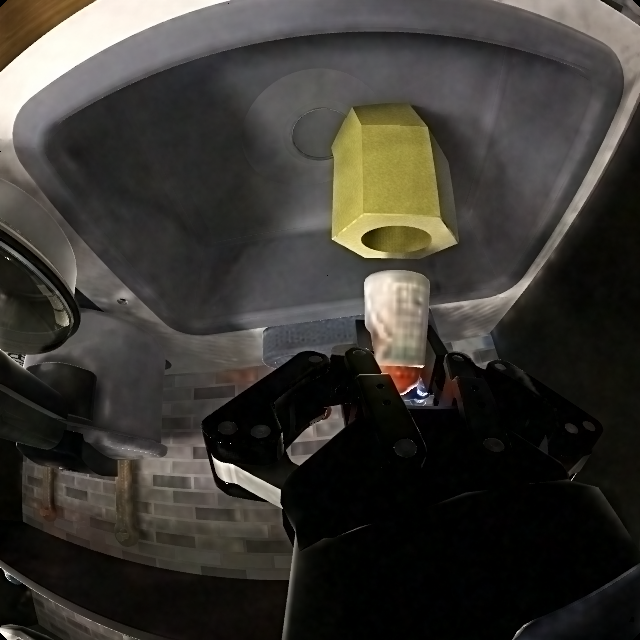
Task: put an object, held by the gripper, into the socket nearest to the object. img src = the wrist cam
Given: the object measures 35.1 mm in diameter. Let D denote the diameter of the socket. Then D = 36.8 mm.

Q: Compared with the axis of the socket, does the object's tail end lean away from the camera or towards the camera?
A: towards
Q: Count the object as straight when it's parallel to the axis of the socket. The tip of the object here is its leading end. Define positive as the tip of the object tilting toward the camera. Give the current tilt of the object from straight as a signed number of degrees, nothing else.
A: -3
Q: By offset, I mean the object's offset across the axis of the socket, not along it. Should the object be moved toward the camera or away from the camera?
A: toward the camera
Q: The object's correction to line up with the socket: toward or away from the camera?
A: Toward
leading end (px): (397, 279)
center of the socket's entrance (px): (396, 240)
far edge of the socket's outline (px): (396, 252)
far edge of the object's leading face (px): (397, 288)
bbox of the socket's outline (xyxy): [361, 225, 431, 252]
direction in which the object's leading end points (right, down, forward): [0.07, -0.98, 0.17]
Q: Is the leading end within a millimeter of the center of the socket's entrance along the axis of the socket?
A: no
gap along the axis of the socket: 18 mm
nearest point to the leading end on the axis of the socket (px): (397, 273)
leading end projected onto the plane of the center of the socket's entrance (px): (396, 248)
